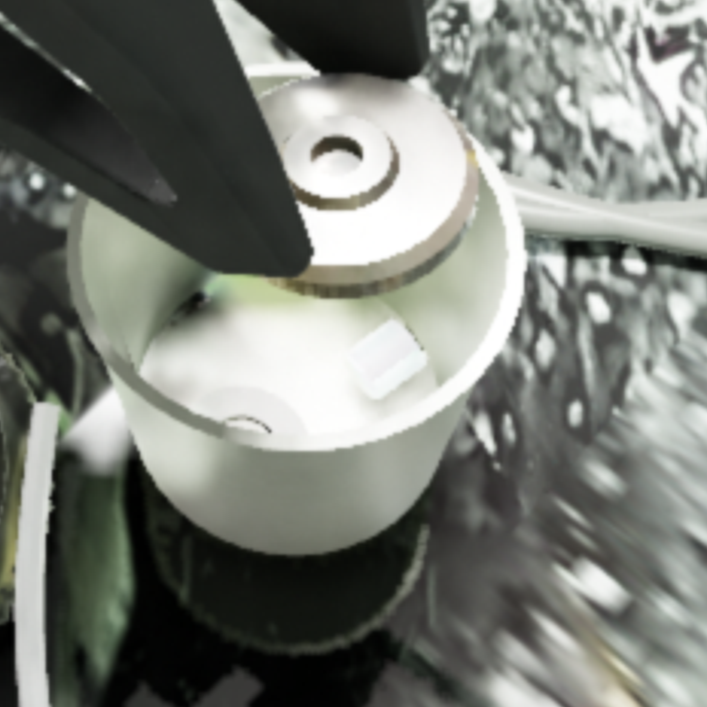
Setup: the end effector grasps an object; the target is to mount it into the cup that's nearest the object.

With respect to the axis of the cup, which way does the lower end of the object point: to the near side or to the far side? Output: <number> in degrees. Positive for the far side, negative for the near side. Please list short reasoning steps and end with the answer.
Lower end at [339, 191]
10 mm back along its center line: [335, 138]
If it were straight, that would be at [343, 141]
The difference has a component of 3.4 px to the far side
At about 7.2 px/mm, that's 3.4 / 7.2 = 0.5 mm
Its rear end leans asin(0.5 / 10) = 3° that way, so its lower end points to the near side
Answer: -3
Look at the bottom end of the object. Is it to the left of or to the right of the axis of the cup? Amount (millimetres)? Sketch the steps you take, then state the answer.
Lower end at [339, 191], cup at [287, 234]
Gap along the axis ≈ 16.1 mm
Pushed straight in, it lands at [333, 260]
Its miss has a component of 47.2 px right
Scale that way ≈ 7.72 px/mm
Offset = 47.2 / 7.72 = 6.1 mm
Answer: Right, 6.1 mm
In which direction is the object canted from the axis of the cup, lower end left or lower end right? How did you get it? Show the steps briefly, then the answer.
Lower end at [339, 191]
10 mm back along its center line: [335, 138]
If it were straight, that would be at [343, 141]
The difference has a component of 8.0 px left
At about 9.19 px/mm, that's 8.0 / 9.19 = 0.9 mm
Its rear end leans asin(0.9 / 10) = 5° that way, so its lower end points right
Answer: Right
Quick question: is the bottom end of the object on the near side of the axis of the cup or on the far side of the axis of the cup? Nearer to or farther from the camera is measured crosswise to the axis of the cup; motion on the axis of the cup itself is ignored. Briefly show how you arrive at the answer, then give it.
Lower end at [339, 191], cup at [287, 234]
Gap along the axis ≈ 16.1 mm
Pushed straight in, it lands at [333, 260]
Its miss has a component of 23.0 px to the near side
Scale that way ≈ 6.49 px/mm
Offset = 23.0 / 6.49 = 3.5 mm
Answer: Near side
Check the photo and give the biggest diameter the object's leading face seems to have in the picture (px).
268 px
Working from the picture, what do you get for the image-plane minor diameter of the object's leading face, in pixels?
209 px
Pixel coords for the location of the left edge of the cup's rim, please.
[82, 222]
